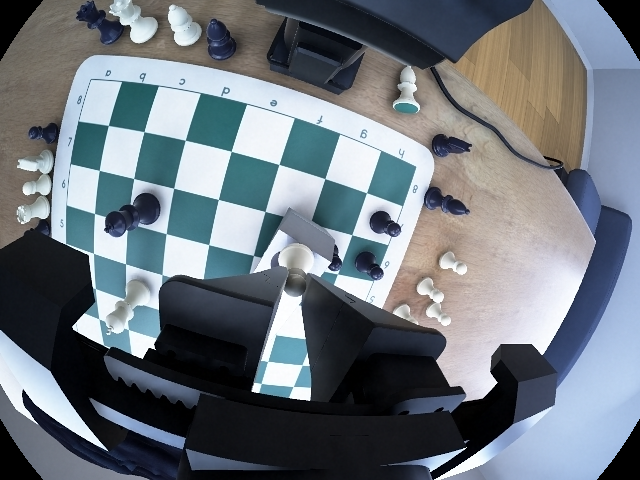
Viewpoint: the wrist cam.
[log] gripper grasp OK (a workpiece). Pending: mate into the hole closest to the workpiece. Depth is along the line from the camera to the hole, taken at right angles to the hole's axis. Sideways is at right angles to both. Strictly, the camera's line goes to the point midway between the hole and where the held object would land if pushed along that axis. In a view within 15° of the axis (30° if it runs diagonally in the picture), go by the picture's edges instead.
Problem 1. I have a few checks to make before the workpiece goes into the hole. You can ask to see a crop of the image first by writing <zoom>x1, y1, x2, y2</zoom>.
<zoom>230, 170, 360, 300</zoom>
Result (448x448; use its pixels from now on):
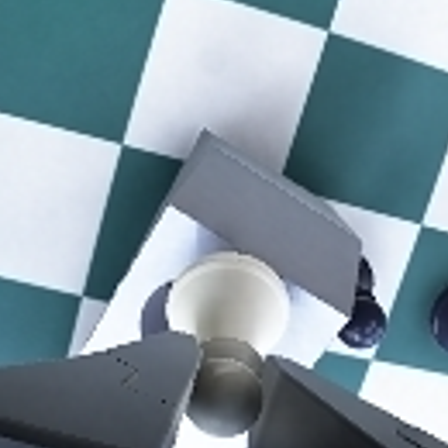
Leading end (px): (228, 302)
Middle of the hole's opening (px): (200, 333)
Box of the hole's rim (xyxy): [139, 275, 262, 388]
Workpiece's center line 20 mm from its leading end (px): (224, 371)
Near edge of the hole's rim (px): (224, 282)
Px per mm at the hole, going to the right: 5.6
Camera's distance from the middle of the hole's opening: 15.6 cm
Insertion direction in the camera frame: [0.11, -0.36, 0.93]
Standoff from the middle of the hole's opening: 3.2 mm
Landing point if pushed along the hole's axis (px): (231, 295)
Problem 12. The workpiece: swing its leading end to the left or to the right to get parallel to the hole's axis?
Right
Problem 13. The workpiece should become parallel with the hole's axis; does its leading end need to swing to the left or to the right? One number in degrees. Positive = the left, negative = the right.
-11.1
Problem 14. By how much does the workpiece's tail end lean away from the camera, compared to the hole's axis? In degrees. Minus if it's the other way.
1.4
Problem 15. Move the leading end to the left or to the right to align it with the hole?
Left
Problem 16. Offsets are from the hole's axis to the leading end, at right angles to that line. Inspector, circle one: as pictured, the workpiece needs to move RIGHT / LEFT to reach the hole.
Left
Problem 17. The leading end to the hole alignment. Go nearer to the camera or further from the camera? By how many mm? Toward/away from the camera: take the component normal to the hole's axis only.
9.8 mm further
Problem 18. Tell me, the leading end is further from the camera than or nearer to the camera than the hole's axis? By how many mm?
9.8 mm nearer
